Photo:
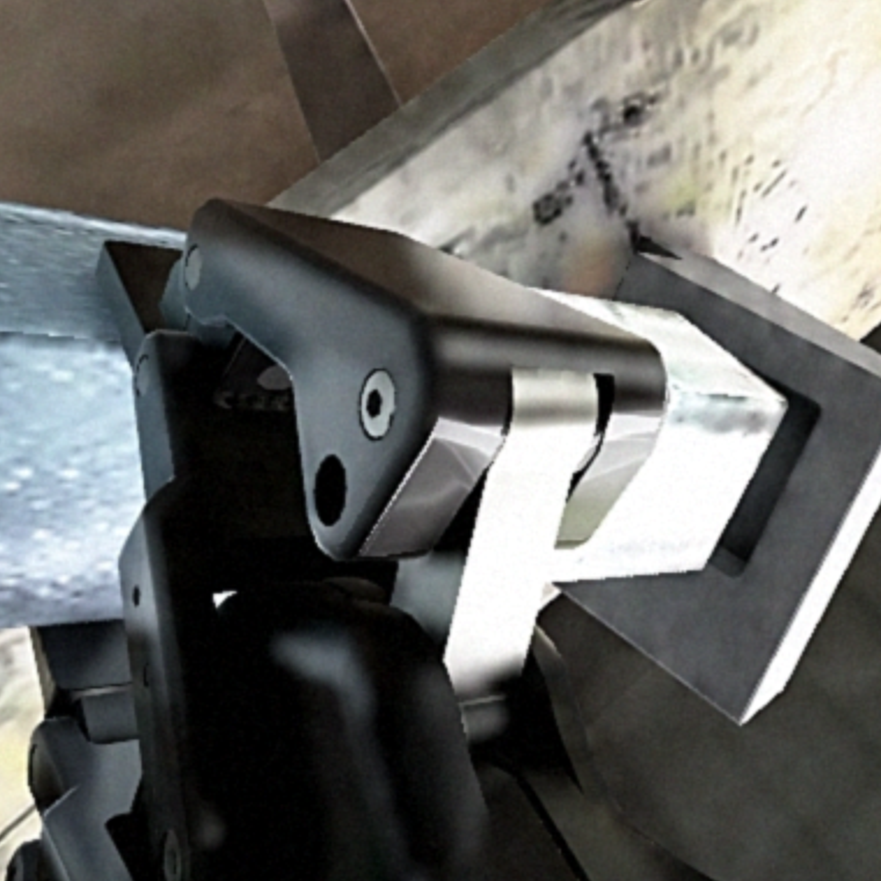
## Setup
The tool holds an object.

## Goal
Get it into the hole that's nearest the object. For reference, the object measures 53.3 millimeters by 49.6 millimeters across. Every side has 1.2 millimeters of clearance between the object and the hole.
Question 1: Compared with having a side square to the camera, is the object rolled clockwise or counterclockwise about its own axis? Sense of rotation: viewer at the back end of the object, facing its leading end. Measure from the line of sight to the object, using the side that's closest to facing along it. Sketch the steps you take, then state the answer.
Across its leading end, its midline runs from (645, 515) to (726, 351)
Square to the camera, that would run from (681, 535) to (688, 339)
So it's rolled about 32° clockwise
Final answer: Clockwise
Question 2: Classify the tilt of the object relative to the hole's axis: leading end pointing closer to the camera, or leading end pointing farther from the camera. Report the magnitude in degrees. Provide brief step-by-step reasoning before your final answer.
Leading end at (684, 436)
50 mm back along its center line: (541, 429)
If it were straight, that would be at (590, 453)
The difference has a component of 49.9 px farther from the camera
At about 3.6 px/mm, that's 49.9 / 3.6 = 13.9 mm
Its back end leans asin(13.9 / 50) = 16° that way, so its leading end points closer to the camera
Final answer: 16° closer
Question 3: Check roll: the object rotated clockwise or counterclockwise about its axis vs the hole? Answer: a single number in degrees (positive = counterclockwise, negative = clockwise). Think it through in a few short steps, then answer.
Across its leading end, its midline runs from (645, 515) to (726, 351)
Matched to the hole, that would run from (649, 519) to (722, 348)
So it's rolled about 4° clockwise
Final answer: -4
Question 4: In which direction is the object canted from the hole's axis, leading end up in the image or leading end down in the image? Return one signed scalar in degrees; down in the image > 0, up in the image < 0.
9
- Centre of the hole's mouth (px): (702, 449)
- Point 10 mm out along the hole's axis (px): (687, 452)
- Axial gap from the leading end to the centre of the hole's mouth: 13.4 mm
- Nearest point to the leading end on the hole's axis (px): (681, 453)
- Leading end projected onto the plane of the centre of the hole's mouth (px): (705, 432)
